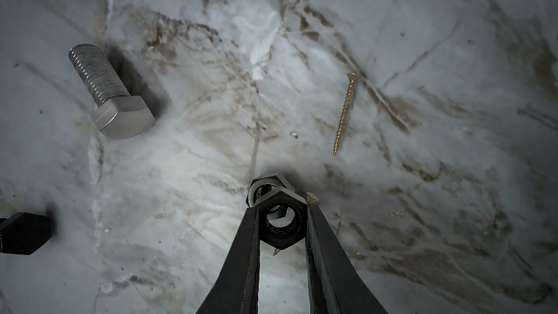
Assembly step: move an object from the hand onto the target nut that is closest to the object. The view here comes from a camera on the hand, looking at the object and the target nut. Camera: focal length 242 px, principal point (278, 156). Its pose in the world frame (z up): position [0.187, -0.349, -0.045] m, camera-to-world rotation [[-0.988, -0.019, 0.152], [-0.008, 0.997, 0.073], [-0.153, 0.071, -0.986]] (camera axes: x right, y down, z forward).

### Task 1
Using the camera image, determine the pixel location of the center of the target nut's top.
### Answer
(268, 199)
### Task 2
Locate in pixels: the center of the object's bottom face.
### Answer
(280, 212)
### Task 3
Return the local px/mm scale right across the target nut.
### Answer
2.1
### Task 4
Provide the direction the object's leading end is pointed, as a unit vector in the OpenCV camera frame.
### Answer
[-0.02, -0.08, 1.00]
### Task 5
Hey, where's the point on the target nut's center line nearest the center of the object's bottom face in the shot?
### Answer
(263, 204)
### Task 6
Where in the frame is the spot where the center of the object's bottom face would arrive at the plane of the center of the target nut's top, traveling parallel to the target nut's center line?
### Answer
(283, 206)
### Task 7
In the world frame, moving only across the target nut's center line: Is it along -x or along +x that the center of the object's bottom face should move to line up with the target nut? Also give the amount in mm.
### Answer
+x, 7.4 mm
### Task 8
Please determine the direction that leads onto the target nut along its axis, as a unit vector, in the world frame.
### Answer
[0.00, 0.00, -1.00]
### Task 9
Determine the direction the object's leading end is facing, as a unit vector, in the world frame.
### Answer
[0.18, 0.00, -0.98]
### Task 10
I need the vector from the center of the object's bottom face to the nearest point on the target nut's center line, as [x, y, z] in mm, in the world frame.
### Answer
[7.4, -3.1, 0.0]
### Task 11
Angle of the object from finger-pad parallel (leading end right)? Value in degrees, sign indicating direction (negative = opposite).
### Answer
0
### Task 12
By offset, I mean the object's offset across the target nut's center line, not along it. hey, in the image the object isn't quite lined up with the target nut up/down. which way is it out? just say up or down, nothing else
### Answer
down
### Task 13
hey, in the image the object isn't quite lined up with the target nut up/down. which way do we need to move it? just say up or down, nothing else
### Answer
up
